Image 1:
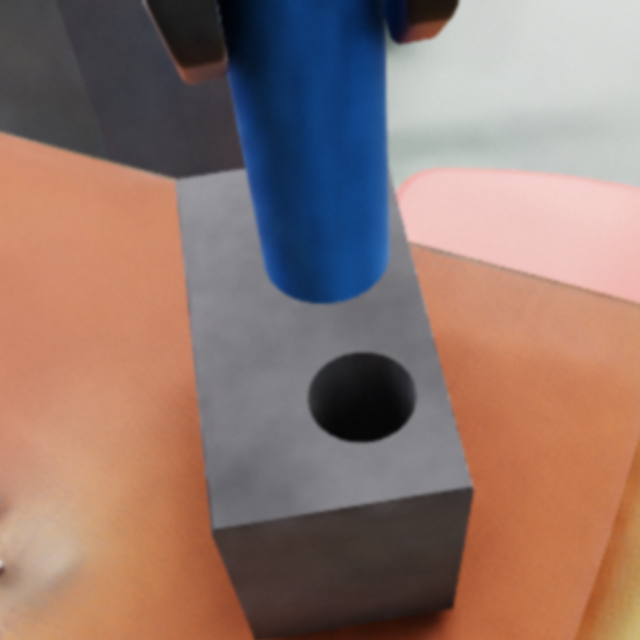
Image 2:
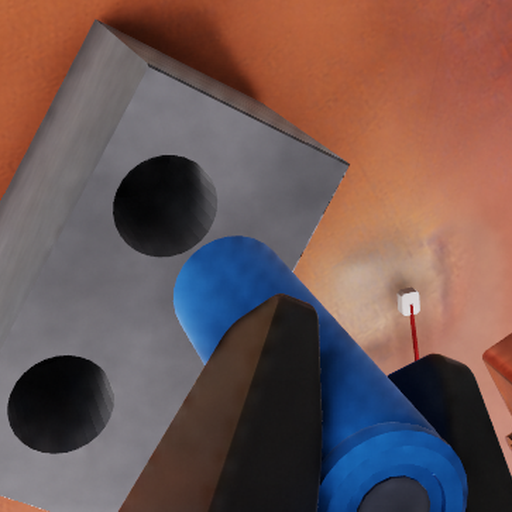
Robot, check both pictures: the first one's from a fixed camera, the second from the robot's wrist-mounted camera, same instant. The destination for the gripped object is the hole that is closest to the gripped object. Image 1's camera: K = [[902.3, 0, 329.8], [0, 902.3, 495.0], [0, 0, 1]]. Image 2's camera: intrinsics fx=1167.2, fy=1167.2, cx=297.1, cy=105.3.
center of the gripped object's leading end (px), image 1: [327, 260]
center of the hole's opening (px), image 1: [361, 396]
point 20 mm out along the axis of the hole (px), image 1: [357, 301]
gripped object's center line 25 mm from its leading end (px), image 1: [306, 62]
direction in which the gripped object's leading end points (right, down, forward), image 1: [0.07, 0.48, 0.88]
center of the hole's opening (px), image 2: [165, 206]
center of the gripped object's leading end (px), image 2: [228, 288]
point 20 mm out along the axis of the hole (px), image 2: [201, 252]
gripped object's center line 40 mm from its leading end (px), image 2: [349, 454]
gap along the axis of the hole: 26.0 mm
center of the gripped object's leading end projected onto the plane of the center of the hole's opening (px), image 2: [179, 224]
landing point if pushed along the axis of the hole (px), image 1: [338, 390]
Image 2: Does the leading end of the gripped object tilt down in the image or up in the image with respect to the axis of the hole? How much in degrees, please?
up, 1°
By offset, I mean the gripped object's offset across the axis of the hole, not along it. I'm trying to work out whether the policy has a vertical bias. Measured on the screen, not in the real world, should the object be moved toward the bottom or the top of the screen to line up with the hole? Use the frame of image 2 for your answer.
Top
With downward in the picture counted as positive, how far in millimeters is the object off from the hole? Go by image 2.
+2.8 mm
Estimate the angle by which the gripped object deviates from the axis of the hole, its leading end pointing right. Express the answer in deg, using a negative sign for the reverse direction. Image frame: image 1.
1
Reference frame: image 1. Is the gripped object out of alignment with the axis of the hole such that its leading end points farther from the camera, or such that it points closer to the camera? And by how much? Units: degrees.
closer, 1°
